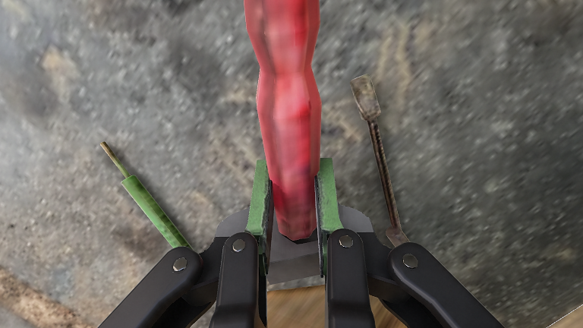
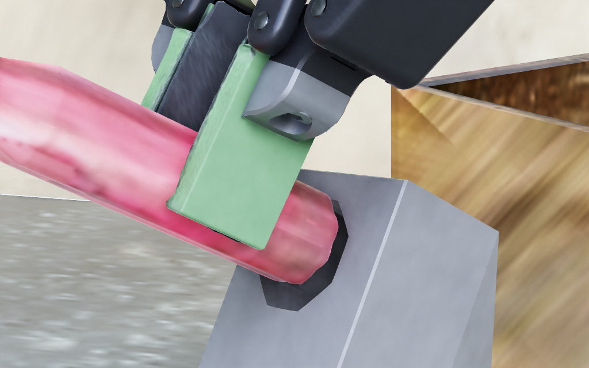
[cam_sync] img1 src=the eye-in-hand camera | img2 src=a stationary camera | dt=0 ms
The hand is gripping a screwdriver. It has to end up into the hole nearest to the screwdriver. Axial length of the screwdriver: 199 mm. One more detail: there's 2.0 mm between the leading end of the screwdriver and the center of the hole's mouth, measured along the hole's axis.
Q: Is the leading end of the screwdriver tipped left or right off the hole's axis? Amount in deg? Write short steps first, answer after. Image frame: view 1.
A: Leading end at (297, 223)
50 mm back along its center line: (291, 162)
If it were straight, that would be at (290, 165)
The difference has a component of 1.7 px right
At about 2.27 px/mm, that's 1.7 / 2.27 = 0.7 mm
Its tail end leans asin(0.7 / 50) = 1° that way, so its leading end points left
So: 1° left

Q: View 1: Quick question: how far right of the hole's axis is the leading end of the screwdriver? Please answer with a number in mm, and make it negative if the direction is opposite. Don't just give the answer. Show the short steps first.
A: Leading end at (297, 223), hole at (302, 220)
Gap along the axis ≈ 2.0 mm
Pushed straight in, it lands at (297, 225)
Its miss has a component of 5.1 px left
Scale that way ≈ 1.68 px/mm
Offset = 5.1 / 1.68 = 3.0 mm
So: -3.0

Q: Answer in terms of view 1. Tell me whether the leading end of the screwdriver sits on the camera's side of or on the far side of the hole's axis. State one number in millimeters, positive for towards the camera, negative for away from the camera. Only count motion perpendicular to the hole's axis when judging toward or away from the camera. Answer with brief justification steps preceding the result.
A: View 1: leading end at (297, 223), hole at (302, 220)
View 2: leading end at (308, 241), hole at (302, 253)
Let g be the gap along the axis, d the offset away from view 1's camera, and s the offset to the right in view 1
s ≈ -3.0 mm
In view 1 it looks -1.6 mm out along the axis: 0.51 g + 0.86 d + 0.02 s = -1.6
In view 2 it looks -0.1 mm out along the axis: 0.79 g - 0.06 d + 0.61 s = -0.1
Solving: g = 2.0 mm, d = -3.0 mm
So: 3.0

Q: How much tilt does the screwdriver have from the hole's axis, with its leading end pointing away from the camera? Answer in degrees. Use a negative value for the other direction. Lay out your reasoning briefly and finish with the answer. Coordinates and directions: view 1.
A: If it were straight, the screwdriver would be seen about 30° from end-on
It's seen about 32° from end-on
Its tail end leans 32 - 30 = 2° away from the camera, so its leading end points towards the camera
So: -2
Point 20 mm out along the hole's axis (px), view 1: (300, 201)
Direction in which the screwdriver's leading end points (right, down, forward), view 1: [0.07, 0.72, 0.69]
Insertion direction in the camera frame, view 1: [0.08, 0.69, 0.72]
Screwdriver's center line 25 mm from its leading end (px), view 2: (229, 205)
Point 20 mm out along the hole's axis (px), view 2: (241, 221)
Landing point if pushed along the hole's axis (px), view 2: (314, 244)

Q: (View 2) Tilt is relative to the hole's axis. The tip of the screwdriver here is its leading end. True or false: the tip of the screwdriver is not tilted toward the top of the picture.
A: False

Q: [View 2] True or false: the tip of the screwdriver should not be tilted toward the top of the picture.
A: True
